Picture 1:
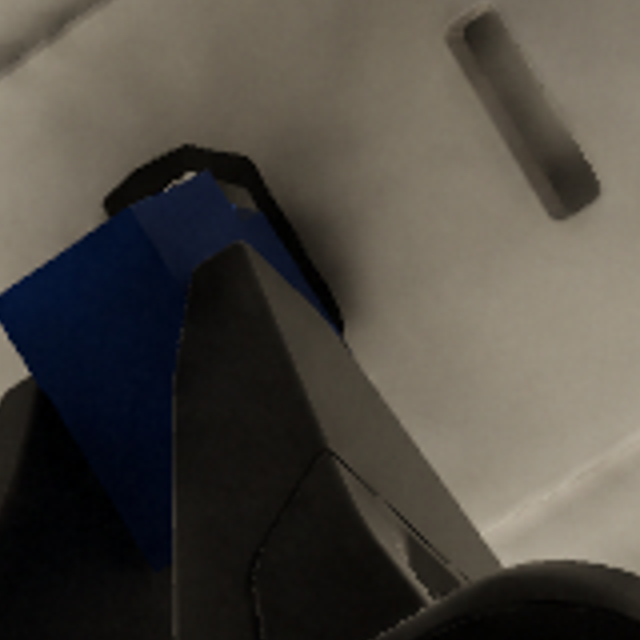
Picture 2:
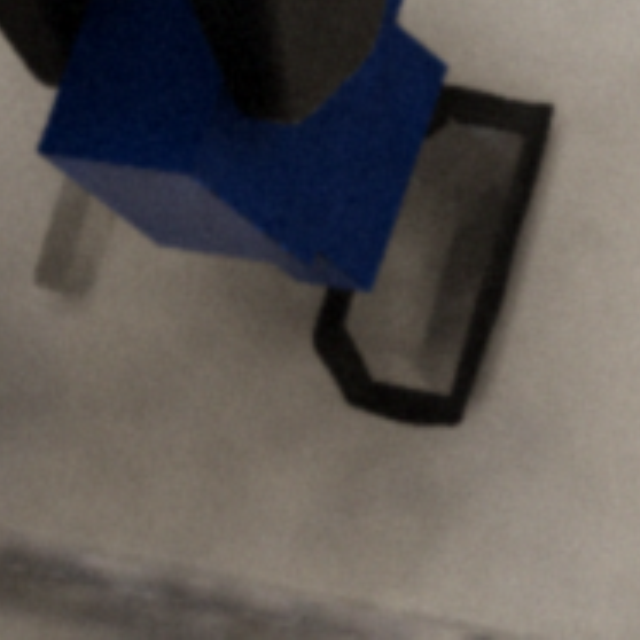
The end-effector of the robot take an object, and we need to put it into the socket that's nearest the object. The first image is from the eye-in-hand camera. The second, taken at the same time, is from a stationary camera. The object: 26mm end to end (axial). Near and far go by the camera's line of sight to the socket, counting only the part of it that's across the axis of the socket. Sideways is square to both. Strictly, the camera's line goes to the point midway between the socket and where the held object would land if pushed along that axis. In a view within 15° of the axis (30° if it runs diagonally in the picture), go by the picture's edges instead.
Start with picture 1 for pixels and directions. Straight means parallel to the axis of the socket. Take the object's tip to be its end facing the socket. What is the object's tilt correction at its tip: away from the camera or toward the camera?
The tip needs 4° toward the camera.

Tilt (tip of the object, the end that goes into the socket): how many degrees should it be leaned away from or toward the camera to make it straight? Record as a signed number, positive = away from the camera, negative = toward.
-4°

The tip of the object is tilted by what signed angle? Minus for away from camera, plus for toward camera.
-4°

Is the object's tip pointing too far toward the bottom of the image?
No

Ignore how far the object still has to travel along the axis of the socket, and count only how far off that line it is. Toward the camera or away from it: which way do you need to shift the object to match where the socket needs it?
Away

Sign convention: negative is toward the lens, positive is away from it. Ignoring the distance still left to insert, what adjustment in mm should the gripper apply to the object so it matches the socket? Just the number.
4

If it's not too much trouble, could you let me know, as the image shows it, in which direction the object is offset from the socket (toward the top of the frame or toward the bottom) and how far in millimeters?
Toward the bottom of the frame, 3 mm

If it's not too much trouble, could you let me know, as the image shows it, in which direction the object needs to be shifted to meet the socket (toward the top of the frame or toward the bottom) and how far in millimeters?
Toward the top of the frame, 3 mm

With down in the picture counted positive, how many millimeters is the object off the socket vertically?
3 mm
